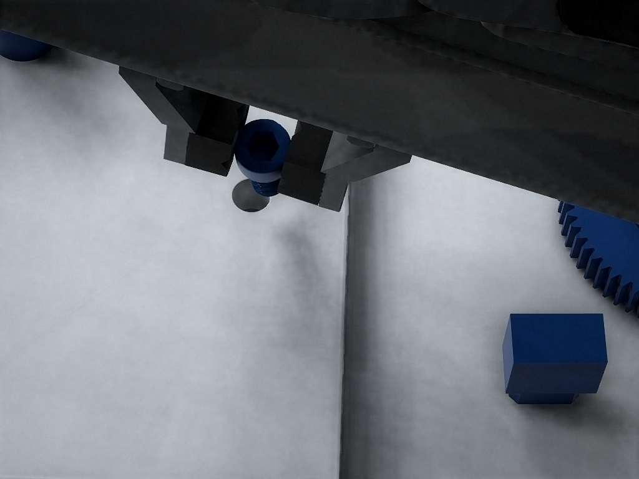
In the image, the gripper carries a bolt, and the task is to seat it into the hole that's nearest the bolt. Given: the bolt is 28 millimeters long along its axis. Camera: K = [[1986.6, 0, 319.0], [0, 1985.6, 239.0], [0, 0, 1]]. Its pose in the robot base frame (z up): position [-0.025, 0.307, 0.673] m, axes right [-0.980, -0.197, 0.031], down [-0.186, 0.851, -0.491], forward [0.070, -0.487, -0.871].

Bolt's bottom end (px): [268, 180]
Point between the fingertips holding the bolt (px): [260, 162]
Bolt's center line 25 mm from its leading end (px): [263, 150]
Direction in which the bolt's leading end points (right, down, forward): [0.03, 0.24, 0.97]
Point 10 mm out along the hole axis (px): [251, 173]
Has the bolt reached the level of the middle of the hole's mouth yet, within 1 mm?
No
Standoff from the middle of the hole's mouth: 9.2 mm
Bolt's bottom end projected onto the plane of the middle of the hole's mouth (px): [268, 200]
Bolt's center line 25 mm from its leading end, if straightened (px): [269, 121]
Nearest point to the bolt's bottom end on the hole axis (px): [251, 175]
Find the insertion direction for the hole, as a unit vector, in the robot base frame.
[0.00, 0.00, -1.00]
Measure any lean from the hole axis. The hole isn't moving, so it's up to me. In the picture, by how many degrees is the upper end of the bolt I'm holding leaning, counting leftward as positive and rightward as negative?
3°
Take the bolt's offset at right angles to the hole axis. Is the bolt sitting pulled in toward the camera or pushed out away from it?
Pulled in toward the camera, 1.4 mm.
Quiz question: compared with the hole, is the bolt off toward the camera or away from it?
Toward it
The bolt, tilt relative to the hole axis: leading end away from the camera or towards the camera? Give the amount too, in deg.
Away, 16°
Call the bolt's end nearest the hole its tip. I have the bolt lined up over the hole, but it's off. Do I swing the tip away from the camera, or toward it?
Toward the camera.
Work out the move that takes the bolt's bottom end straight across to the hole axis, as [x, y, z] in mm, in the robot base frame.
[4.2, -0.5, 0.0]
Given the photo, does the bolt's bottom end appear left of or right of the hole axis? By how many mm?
Right, 4.0 mm
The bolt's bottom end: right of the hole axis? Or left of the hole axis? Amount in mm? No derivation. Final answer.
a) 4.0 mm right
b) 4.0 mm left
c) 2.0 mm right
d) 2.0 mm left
a
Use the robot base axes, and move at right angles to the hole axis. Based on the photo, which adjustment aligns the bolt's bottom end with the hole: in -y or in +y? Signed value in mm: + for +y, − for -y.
-0.5
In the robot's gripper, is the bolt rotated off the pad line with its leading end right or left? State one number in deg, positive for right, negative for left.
+5
